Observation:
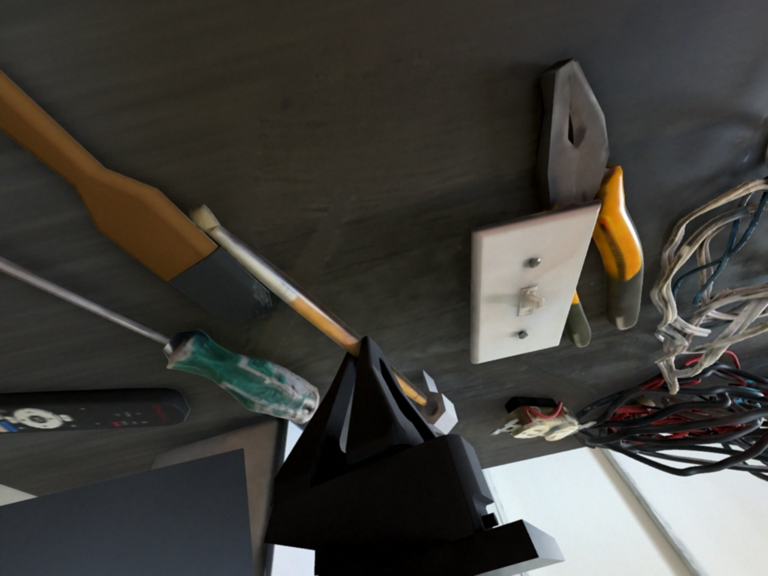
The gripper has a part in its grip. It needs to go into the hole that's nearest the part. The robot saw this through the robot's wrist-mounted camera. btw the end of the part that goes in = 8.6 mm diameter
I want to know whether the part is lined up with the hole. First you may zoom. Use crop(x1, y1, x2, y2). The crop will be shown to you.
crop(370, 350, 470, 450)
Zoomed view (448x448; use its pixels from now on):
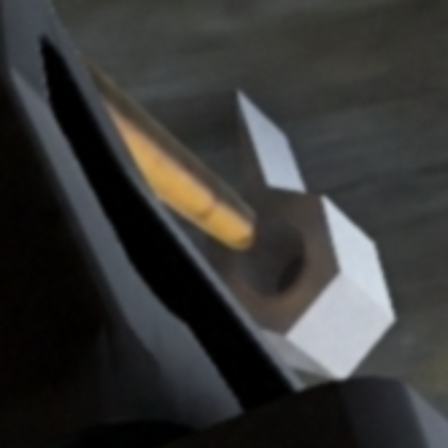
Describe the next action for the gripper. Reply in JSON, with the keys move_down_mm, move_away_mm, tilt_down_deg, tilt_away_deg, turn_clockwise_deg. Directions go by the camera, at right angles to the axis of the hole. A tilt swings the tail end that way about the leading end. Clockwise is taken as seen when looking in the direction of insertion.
{"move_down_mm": 0.4, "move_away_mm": -5.9, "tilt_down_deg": -1, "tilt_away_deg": 7, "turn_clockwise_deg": 0}
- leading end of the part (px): (243, 231)
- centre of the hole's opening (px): (269, 255)
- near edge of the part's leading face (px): (258, 243)
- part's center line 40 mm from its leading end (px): (145, 151)
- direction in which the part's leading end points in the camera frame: [0.50, 0.60, 0.62]
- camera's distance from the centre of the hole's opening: 23.4 cm
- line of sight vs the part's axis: 28.7 deg
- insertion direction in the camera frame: [0.56, 0.64, 0.53]
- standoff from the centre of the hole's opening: 1.9 mm
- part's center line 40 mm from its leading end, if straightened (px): (128, 133)
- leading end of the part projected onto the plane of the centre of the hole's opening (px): (248, 235)
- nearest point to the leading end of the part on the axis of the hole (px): (264, 251)
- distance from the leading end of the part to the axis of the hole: 5.9 mm
